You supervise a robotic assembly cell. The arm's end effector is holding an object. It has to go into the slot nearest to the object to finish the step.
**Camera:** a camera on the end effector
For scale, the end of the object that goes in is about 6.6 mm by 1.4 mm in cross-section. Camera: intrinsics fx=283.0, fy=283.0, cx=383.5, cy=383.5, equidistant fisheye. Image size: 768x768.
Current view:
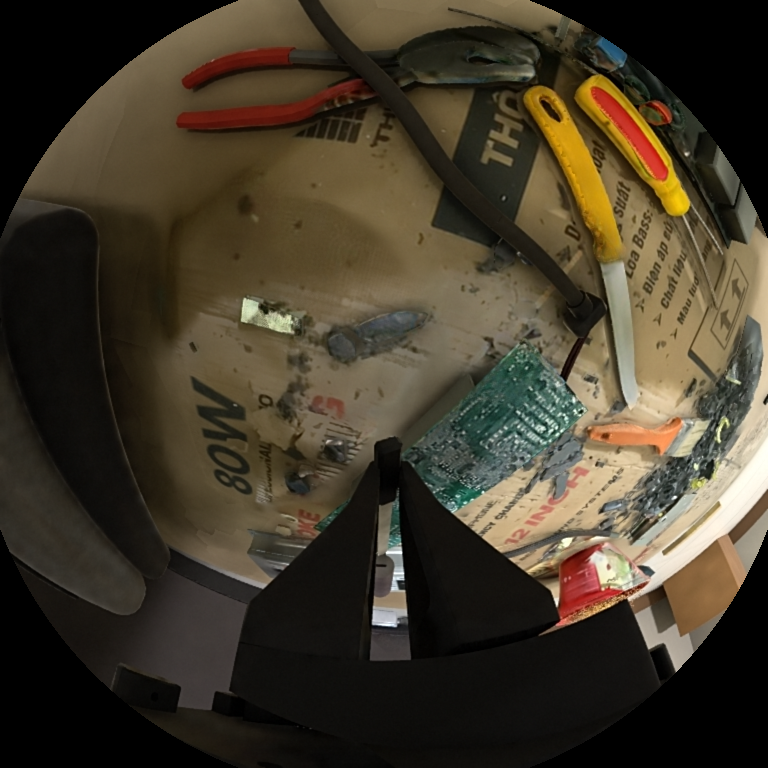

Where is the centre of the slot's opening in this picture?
[380, 565]
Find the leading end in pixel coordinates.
[382, 554]
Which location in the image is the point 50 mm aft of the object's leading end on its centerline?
[384, 522]
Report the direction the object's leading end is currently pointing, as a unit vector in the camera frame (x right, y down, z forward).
[-0.02, 0.80, 0.60]
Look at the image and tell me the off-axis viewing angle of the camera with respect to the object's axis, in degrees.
19.0 deg
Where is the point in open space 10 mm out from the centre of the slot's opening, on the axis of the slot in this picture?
[381, 559]
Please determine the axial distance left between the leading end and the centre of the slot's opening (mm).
3.0 mm
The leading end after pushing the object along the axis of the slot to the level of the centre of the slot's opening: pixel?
[382, 555]
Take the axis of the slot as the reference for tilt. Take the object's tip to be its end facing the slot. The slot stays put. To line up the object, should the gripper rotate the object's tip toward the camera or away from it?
Rotate the tip 5.3° toward the camera.
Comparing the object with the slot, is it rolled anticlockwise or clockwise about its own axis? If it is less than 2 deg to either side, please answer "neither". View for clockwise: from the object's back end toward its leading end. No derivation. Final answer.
anticlockwise
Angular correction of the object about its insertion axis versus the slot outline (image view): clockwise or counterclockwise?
clockwise
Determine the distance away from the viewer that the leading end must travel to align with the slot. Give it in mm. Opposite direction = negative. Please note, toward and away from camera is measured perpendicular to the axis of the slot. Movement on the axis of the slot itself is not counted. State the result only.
-7.3
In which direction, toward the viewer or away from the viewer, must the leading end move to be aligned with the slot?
toward
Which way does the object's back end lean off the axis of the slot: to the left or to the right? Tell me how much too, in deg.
right, 0.2 deg
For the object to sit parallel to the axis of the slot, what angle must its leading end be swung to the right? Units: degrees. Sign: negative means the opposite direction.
+0.2
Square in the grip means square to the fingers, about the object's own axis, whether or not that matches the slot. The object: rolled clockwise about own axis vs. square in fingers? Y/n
no
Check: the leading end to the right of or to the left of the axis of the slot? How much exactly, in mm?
right, 0.6 mm
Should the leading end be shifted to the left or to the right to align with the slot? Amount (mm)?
left, 0.6 mm
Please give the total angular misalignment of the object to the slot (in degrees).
5.3 deg
